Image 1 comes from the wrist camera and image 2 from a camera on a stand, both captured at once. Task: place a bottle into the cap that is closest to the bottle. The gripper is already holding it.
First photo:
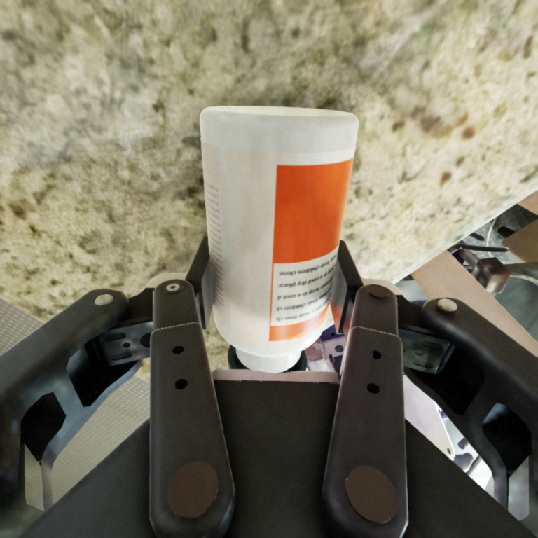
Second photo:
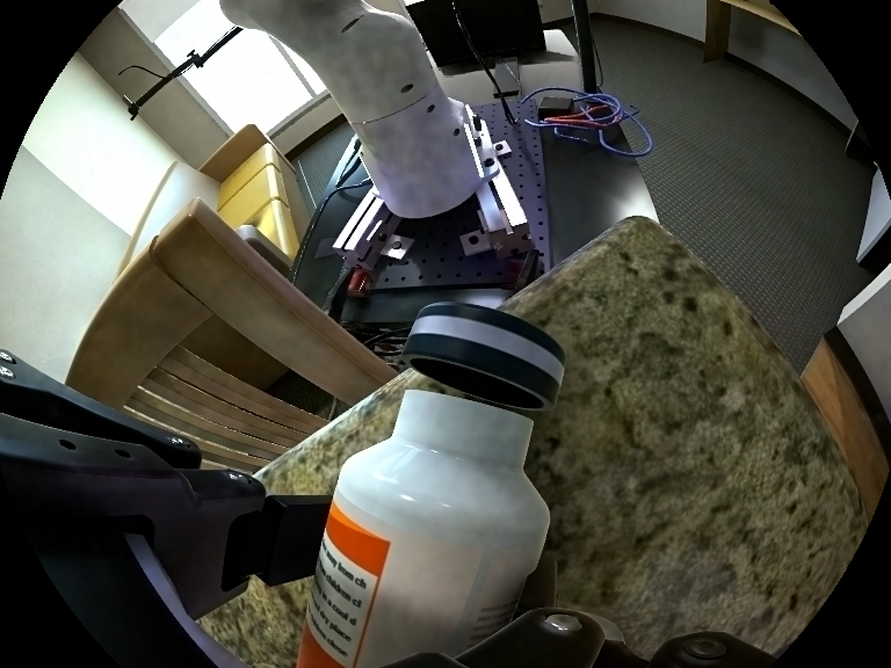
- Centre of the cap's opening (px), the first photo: (267, 354)
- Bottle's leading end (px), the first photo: (268, 347)
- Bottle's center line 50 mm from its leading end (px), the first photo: (272, 257)
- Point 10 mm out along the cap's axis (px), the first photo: (270, 340)
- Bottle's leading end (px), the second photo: (469, 408)
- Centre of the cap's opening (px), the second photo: (476, 386)
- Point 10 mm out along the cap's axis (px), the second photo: (462, 424)
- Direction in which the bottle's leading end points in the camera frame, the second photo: [0.26, -0.92, 0.31]
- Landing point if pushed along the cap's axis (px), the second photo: (477, 385)
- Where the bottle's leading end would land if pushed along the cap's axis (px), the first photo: (267, 356)

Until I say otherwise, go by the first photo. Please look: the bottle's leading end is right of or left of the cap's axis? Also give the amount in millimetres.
Left, 0.4 mm

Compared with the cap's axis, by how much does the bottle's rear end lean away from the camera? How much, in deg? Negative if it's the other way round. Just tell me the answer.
0

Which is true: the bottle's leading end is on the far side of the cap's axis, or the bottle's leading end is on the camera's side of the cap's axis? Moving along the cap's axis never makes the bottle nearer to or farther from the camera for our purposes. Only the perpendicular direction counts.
Camera's side
